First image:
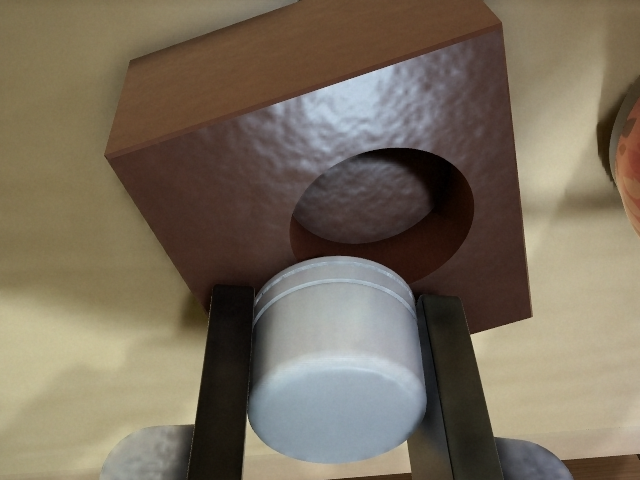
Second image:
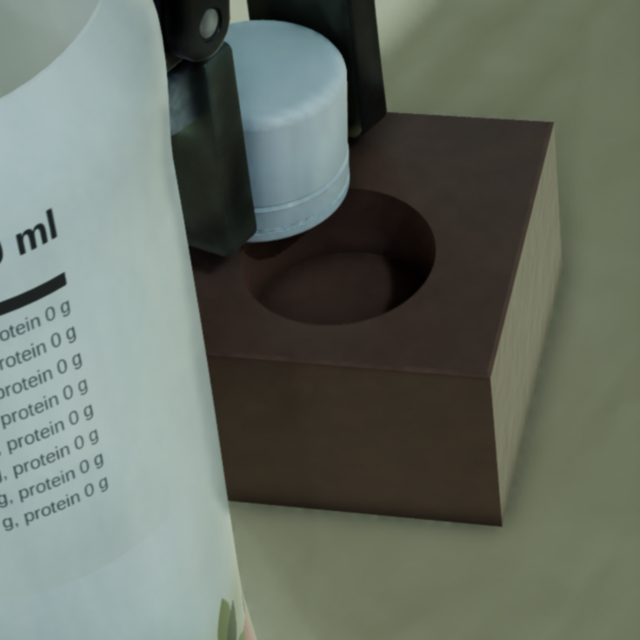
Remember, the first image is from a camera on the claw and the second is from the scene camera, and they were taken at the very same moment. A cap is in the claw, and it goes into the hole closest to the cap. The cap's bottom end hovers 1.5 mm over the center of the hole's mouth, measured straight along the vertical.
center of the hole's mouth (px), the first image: (382, 227)
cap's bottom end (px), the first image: (333, 315)
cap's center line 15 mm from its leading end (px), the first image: (337, 378)
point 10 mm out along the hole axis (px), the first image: (394, 265)
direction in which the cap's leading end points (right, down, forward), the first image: [-0.03, -0.63, 0.78]
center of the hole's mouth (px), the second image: (337, 255)
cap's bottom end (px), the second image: (256, 184)
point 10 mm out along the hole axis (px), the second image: (331, 209)
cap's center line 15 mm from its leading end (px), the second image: (252, 111)
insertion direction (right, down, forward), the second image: [0.14, 0.70, 0.70]
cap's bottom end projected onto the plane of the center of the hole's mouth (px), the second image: (257, 191)
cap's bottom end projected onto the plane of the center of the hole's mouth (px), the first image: (332, 310)
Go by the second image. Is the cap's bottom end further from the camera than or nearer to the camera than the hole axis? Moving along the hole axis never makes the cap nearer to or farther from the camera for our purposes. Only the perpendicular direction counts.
further
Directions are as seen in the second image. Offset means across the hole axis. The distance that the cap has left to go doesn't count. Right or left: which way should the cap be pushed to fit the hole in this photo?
It should be pushed to the right.
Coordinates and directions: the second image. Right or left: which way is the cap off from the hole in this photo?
It's off to the left.
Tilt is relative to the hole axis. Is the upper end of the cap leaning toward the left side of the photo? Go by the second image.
No
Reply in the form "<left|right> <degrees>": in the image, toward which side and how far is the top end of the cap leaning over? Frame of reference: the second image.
right 4
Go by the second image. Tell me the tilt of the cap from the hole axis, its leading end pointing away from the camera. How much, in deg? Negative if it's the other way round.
-3
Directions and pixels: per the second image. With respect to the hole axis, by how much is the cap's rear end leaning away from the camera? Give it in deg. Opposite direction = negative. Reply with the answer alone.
3
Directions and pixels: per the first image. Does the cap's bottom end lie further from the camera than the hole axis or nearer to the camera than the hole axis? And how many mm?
18 mm further
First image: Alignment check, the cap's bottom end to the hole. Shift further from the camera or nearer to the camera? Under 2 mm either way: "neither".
nearer
